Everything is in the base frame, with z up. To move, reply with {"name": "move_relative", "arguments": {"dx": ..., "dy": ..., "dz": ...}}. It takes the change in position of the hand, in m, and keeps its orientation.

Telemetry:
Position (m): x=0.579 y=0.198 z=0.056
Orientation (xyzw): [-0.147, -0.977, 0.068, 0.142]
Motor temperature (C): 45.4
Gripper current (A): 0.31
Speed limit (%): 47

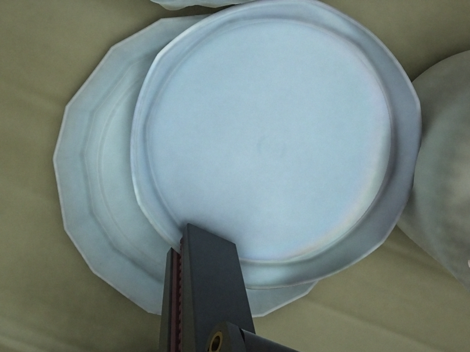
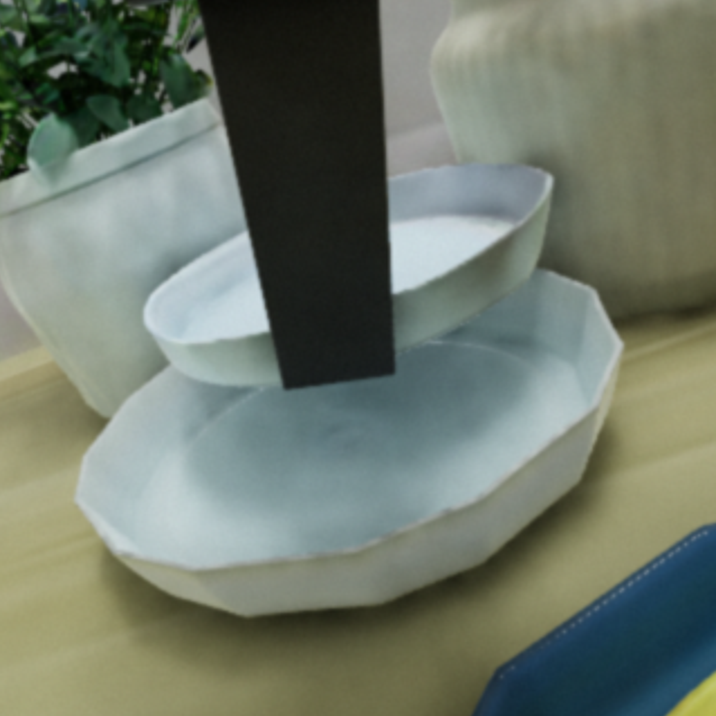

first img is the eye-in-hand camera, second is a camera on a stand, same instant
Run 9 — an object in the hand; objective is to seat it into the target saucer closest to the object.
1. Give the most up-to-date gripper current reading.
0.31 A
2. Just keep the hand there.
{"name": "move_relative", "arguments": {"dx": 0.000, "dy": 0.000, "dz": 0.000}}
